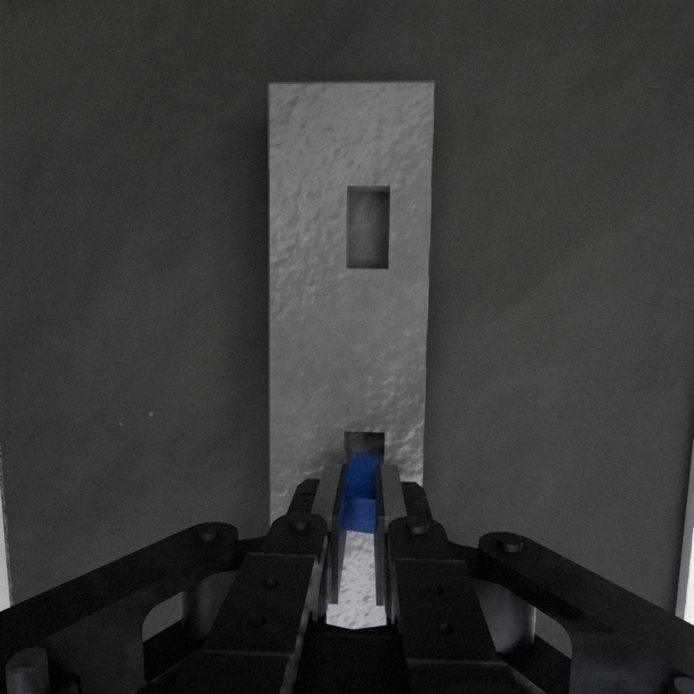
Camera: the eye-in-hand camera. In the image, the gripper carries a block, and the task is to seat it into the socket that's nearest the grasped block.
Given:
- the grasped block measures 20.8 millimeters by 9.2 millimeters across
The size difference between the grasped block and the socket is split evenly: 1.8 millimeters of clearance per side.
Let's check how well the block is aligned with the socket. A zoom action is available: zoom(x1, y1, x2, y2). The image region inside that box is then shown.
zoom(280, 390, 440, 550)
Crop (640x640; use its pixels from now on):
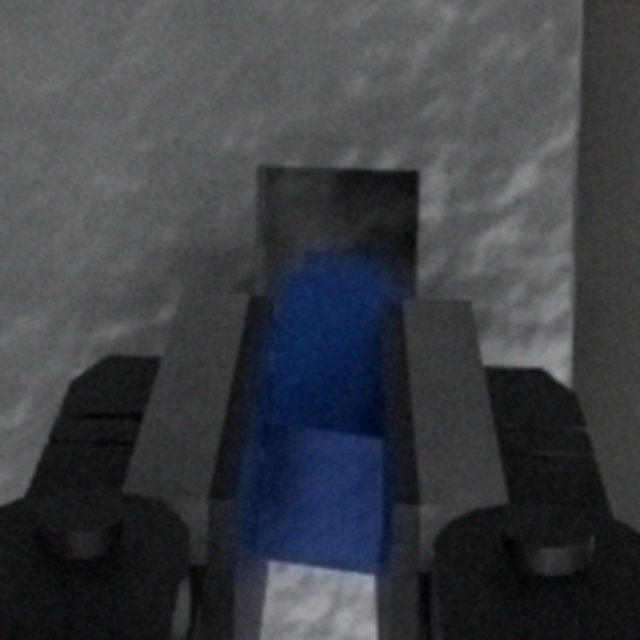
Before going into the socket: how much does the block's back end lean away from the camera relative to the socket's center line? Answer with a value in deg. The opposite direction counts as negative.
-0.7
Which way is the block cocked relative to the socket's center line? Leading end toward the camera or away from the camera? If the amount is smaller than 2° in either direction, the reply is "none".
none
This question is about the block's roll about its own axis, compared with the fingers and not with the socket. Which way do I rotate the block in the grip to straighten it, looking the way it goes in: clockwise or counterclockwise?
counterclockwise
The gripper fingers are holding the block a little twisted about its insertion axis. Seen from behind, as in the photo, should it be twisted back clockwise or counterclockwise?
Counterclockwise
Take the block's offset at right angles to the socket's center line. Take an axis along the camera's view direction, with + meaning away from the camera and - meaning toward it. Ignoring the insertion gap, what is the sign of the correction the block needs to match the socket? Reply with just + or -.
-
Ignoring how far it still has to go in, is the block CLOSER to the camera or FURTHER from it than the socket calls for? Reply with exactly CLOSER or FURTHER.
FURTHER
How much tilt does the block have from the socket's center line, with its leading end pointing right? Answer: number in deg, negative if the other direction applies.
-0.8
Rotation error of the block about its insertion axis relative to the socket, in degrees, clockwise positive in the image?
+7.0
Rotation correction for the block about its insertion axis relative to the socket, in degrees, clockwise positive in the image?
-7.0
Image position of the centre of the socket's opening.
[335, 317]
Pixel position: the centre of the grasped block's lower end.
[329, 364]
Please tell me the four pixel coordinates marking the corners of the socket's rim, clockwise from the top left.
[256, 165], [420, 170], [413, 468], [252, 461]
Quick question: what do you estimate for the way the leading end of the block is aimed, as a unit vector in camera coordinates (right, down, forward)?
[0.05, -0.10, 0.99]
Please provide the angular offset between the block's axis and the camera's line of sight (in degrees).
20.3°
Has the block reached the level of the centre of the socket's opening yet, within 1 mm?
Yes
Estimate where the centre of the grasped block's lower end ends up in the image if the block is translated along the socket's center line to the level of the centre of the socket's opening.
[329, 361]
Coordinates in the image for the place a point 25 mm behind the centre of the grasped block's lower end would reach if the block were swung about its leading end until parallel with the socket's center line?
[316, 500]
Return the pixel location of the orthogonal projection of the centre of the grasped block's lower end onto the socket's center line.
[335, 320]
